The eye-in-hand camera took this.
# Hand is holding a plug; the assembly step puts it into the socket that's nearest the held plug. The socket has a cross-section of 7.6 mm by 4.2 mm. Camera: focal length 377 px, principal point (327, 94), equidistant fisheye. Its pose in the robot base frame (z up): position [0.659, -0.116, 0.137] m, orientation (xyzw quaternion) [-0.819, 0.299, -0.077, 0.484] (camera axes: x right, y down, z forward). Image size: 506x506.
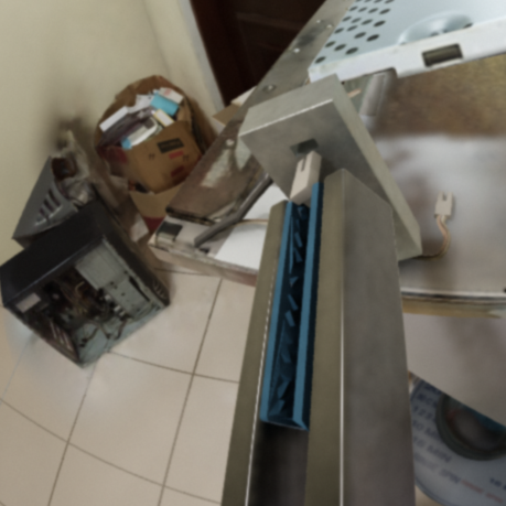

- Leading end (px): (309, 159)
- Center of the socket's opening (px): (305, 148)
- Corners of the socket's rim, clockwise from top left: (288, 146), (314, 137), (321, 149), (296, 157)
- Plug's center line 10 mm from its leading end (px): (304, 187)
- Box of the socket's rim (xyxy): [288, 137, 321, 157]
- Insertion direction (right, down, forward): [0.07, -0.54, 0.84]
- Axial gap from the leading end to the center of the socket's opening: 2.1 mm
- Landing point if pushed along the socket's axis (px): (310, 154)
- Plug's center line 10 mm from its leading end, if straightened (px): (305, 187)
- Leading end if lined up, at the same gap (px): (304, 153)
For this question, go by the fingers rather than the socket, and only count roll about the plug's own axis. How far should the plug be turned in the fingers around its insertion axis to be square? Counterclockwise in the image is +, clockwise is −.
-8°
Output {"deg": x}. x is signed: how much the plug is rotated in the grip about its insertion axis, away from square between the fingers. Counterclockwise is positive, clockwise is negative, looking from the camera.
{"deg": 8}
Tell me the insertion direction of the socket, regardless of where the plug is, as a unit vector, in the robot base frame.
[0.63, 0.78, 0.00]
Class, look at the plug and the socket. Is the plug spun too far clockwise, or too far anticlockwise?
anticlockwise
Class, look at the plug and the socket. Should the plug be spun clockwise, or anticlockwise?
clockwise
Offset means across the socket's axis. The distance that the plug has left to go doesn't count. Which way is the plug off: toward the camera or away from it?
Away from the camera, 1.9 mm.
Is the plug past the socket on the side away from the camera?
Yes
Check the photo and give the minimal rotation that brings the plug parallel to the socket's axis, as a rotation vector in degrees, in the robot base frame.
[1, 0, 1]
